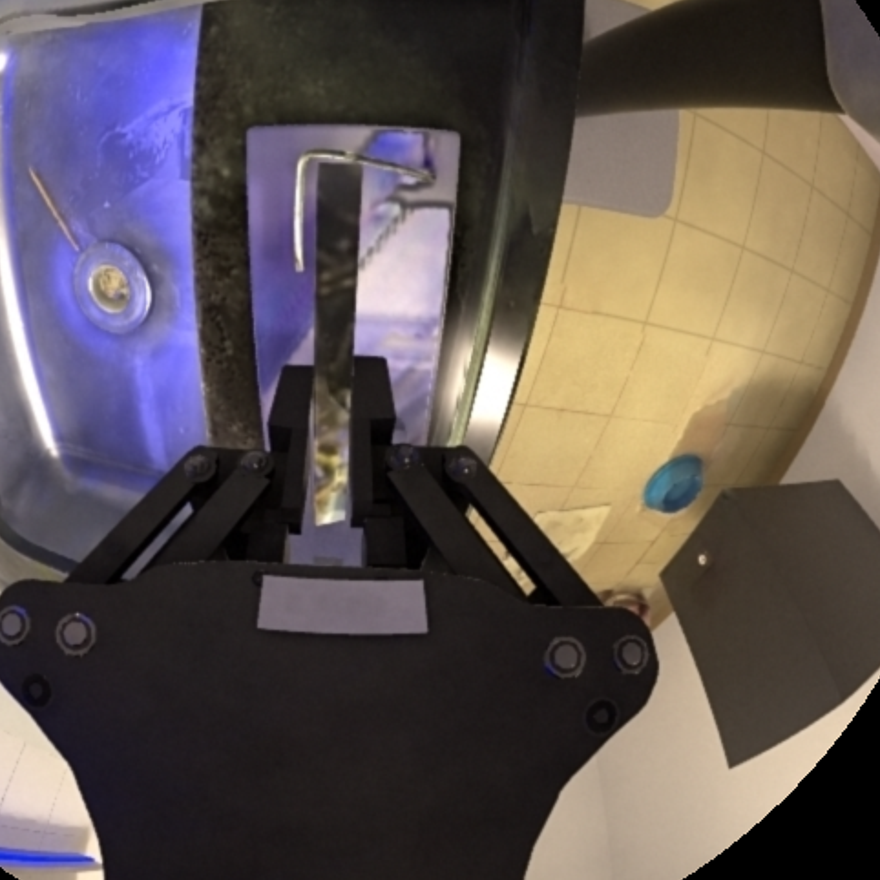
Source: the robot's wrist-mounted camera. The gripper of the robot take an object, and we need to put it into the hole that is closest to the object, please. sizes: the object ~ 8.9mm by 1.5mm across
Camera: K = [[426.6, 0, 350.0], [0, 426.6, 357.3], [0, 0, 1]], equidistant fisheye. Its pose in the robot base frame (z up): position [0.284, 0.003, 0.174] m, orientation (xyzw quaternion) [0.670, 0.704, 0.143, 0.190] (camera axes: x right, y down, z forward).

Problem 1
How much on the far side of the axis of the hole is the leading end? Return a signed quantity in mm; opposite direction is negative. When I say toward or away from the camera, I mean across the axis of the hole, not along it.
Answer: -6.1

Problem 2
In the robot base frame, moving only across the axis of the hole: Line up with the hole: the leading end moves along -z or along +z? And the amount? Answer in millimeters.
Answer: 5.8 mm -z

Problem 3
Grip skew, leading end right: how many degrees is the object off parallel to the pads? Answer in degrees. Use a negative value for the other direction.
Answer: 0

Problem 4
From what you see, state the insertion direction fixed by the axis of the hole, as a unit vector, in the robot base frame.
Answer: [1.00, 0.03, 0.00]

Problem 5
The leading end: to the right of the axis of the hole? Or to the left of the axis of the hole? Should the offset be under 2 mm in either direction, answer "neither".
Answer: neither

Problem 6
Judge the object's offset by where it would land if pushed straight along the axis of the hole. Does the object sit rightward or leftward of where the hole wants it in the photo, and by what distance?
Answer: Rightward, 1.3 mm

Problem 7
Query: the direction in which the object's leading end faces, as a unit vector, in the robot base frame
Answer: [1.00, -0.01, 0.00]

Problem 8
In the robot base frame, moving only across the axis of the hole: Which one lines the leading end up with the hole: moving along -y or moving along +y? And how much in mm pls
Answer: 2.2 mm -y

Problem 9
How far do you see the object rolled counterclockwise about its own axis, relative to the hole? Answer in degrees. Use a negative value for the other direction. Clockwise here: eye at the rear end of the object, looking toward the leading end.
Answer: 25

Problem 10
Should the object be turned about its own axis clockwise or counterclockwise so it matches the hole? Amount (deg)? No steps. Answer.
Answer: 25° clockwise

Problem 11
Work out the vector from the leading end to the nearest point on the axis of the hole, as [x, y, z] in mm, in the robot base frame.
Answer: [0.1, -2.2, -5.8]

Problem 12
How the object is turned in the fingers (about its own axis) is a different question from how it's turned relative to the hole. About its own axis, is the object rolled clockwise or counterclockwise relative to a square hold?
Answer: Counterclockwise
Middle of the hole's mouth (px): (327, 560)
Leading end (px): (330, 521)
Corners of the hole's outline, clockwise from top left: (313, 555), (344, 558), (343, 566), (311, 563)
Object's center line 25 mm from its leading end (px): (331, 456)
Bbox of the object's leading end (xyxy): [314, 516, 345, 526]
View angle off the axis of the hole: 36°
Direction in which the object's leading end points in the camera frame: [-0.04, 0.89, 0.46]
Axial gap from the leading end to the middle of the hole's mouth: 28.2 mm
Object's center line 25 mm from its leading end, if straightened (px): (327, 455)
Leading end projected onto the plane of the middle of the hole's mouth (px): (332, 575)
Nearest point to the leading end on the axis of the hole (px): (324, 506)
